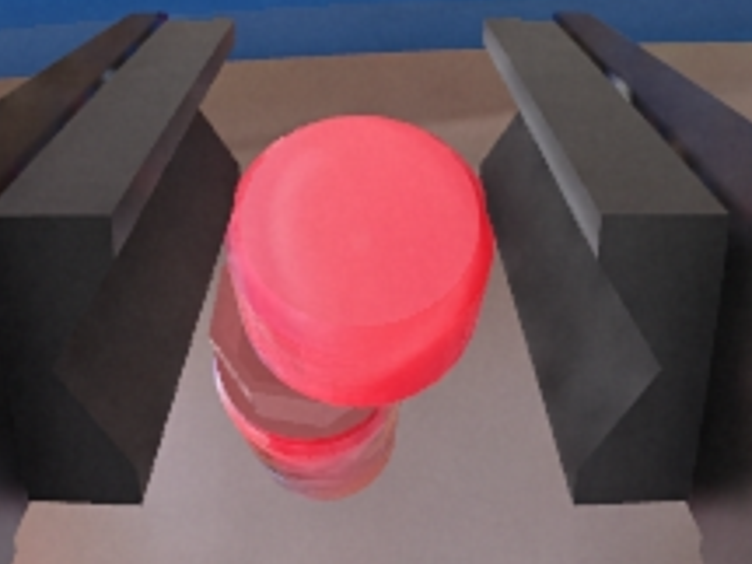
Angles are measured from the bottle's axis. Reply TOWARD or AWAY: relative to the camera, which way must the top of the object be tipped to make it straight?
TOWARD
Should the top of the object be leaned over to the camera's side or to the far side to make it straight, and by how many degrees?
To the camera's side, 7 degrees.
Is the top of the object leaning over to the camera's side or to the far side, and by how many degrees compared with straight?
To the far side, 7 degrees.
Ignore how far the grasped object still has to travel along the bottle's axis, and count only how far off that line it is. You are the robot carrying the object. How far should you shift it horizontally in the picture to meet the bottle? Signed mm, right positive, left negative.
-7.7 mm
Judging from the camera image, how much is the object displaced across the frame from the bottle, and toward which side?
7.7 mm toward the right
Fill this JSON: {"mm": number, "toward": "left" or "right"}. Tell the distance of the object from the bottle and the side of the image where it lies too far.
{"mm": 7.7, "toward": "right"}
